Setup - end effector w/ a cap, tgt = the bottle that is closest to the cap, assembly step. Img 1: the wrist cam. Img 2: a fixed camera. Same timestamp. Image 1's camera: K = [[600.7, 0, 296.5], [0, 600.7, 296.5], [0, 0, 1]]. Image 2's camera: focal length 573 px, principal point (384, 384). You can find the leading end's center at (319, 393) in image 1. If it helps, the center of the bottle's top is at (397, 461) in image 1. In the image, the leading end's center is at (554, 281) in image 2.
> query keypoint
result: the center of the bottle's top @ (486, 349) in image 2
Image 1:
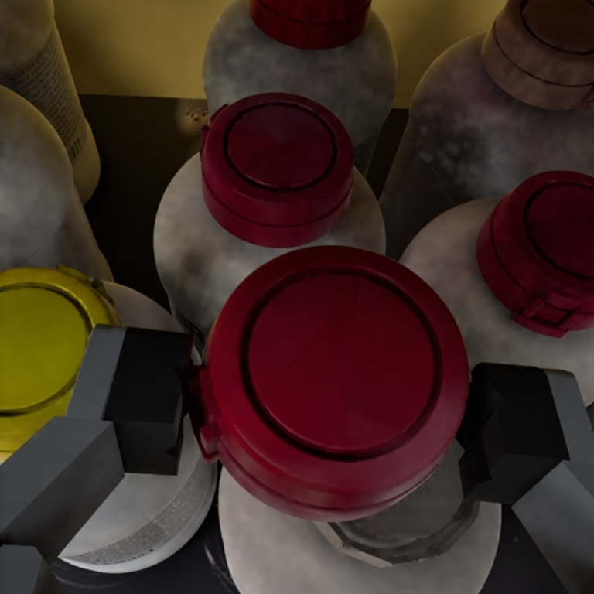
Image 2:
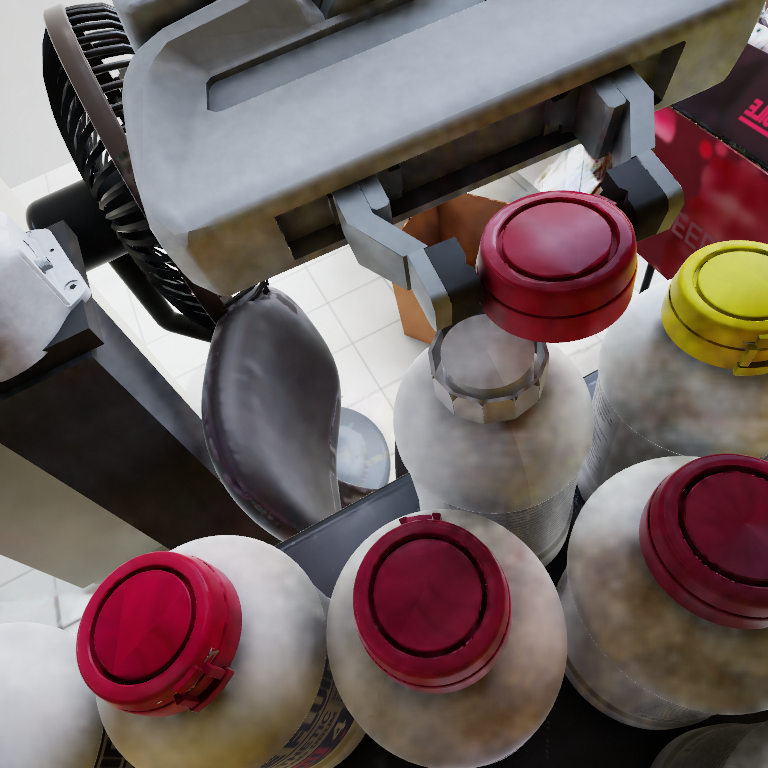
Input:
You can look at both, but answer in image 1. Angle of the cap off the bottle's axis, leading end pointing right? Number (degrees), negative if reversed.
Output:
-1
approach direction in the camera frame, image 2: [0.18, 0.54, 0.82]
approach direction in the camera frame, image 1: [-0.09, 0.45, 0.89]
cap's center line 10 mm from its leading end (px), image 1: (327, 374)
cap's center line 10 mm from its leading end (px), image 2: (556, 257)
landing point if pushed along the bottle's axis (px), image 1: (304, 430)
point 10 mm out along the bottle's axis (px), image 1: (409, 451)
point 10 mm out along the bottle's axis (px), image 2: (485, 331)
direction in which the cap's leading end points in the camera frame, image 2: [0.19, 0.54, 0.82]
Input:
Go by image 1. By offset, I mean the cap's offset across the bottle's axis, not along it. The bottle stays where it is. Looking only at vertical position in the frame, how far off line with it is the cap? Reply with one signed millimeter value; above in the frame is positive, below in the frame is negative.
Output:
+6.2 mm
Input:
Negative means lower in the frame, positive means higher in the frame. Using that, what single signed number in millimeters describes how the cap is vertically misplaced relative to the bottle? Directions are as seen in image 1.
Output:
+6.2 mm
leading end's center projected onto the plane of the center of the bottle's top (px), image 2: (549, 336)
